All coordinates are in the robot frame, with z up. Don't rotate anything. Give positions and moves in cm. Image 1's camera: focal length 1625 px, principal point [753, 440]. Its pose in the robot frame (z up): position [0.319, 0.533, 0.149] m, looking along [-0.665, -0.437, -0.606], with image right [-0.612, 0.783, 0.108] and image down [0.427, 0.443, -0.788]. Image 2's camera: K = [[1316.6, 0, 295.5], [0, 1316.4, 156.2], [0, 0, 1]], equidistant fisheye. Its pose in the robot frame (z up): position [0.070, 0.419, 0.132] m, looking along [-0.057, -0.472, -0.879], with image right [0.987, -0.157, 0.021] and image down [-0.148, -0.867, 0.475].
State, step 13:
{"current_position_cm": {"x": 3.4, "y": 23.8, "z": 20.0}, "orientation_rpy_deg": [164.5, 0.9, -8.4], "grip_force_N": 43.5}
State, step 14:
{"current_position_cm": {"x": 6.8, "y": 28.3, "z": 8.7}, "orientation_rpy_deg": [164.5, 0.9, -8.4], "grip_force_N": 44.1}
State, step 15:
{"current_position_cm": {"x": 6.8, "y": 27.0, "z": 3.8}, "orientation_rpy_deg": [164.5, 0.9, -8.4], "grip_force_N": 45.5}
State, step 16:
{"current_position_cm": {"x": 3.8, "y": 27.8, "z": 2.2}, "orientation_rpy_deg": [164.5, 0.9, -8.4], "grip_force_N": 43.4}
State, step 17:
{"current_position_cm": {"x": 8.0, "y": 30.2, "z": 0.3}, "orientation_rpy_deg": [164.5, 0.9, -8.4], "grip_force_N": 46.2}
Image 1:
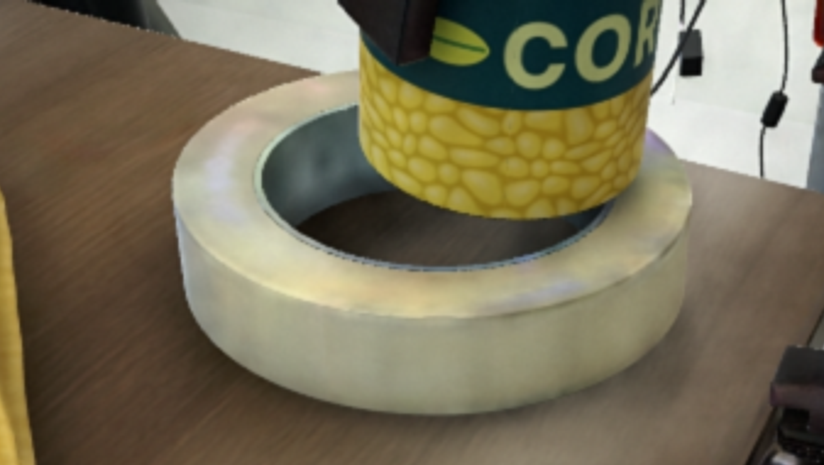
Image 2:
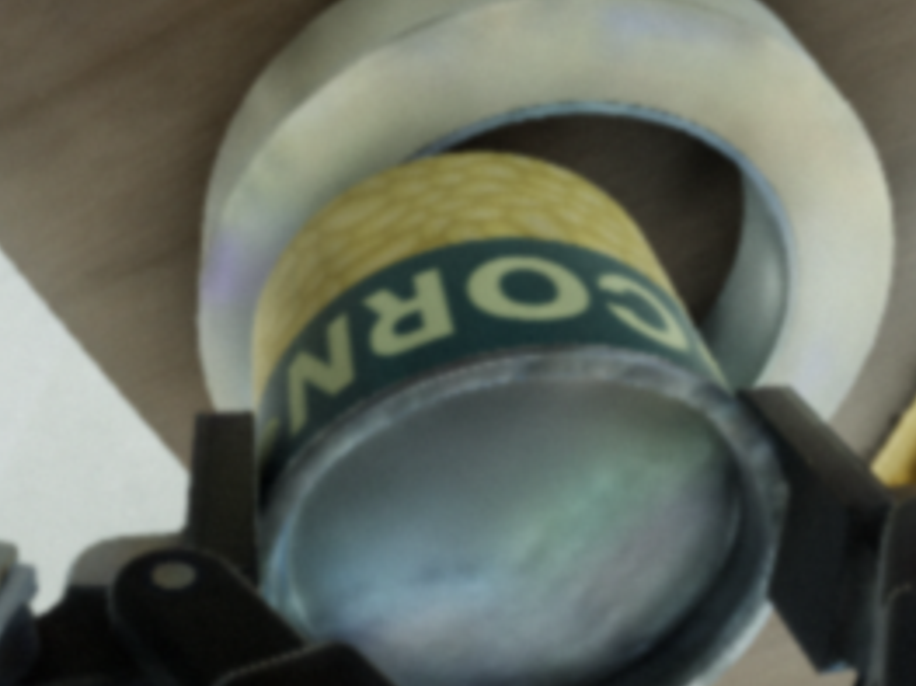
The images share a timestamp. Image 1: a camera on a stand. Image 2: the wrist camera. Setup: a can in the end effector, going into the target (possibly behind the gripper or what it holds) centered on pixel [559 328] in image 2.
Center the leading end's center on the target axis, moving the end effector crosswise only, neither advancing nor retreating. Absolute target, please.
{"x": 9.6, "y": 29.8, "z": 0.3}

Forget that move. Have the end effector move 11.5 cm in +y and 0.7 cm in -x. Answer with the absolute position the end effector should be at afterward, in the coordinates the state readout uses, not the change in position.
{"x": 7.3, "y": 41.7, "z": 0.3}

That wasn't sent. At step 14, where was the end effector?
{"x": 6.8, "y": 28.3, "z": 8.7}
